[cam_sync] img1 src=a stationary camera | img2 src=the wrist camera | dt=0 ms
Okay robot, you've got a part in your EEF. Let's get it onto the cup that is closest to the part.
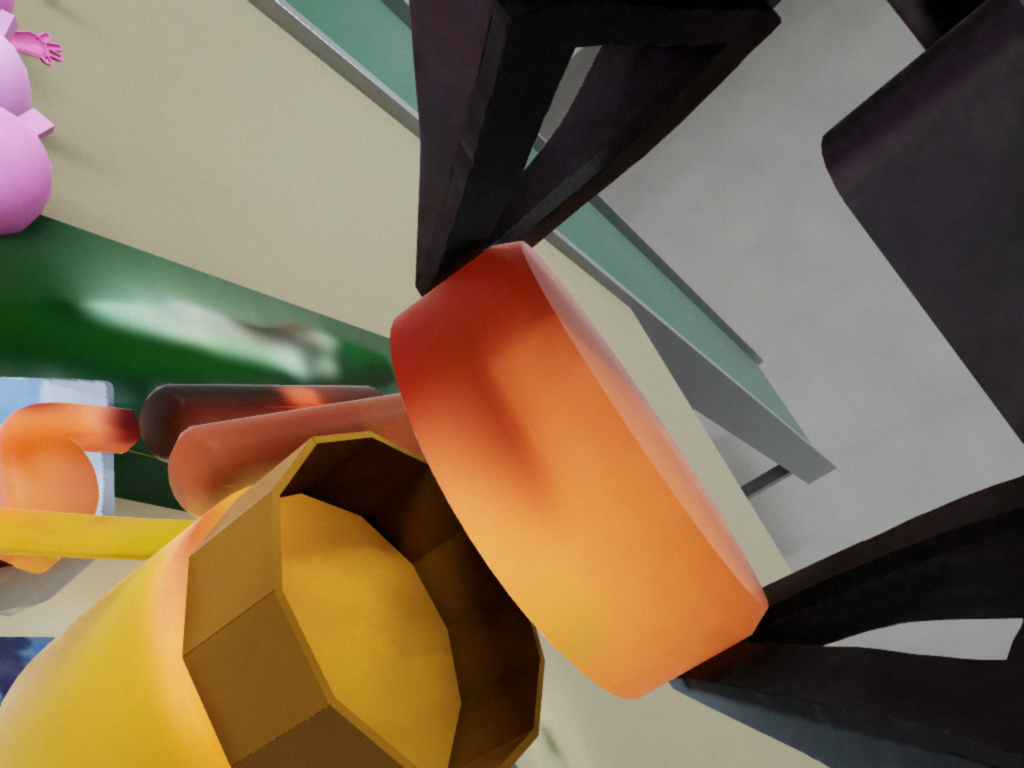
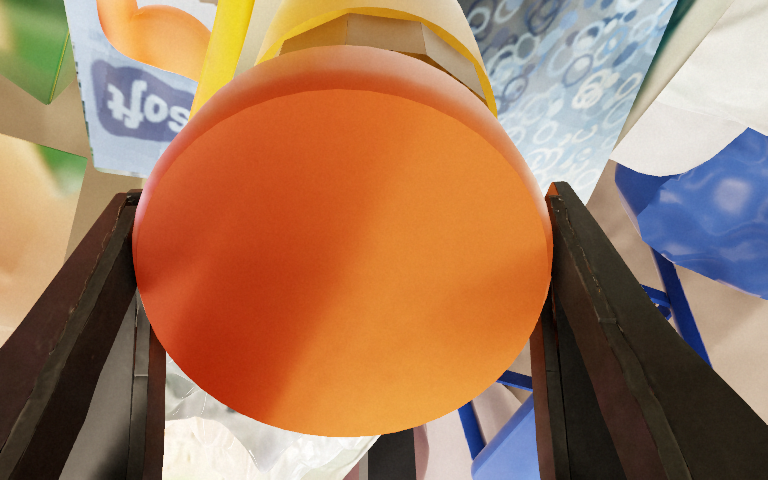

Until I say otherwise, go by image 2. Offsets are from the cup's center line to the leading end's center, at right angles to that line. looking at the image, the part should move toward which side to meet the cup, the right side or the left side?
the right side
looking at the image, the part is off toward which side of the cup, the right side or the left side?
the left side
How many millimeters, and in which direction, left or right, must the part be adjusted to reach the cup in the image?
4 mm, right
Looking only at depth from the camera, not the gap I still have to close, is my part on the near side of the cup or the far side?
It's on the near side.
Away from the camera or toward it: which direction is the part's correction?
Away from the camera.
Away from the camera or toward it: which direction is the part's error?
Toward the camera.
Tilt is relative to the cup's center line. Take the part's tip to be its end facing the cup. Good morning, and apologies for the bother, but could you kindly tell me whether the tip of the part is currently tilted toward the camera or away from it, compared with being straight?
Away
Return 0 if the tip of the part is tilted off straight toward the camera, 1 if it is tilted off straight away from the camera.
1
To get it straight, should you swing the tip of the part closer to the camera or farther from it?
closer
